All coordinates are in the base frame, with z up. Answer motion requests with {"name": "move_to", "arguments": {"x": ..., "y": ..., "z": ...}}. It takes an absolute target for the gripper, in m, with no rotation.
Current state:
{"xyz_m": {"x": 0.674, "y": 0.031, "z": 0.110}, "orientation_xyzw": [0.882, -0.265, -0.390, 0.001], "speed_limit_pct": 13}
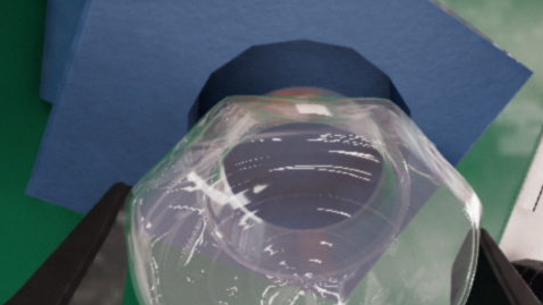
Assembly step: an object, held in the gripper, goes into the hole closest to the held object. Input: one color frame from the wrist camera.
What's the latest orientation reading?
[0.882, -0.265, -0.390, 0.001]
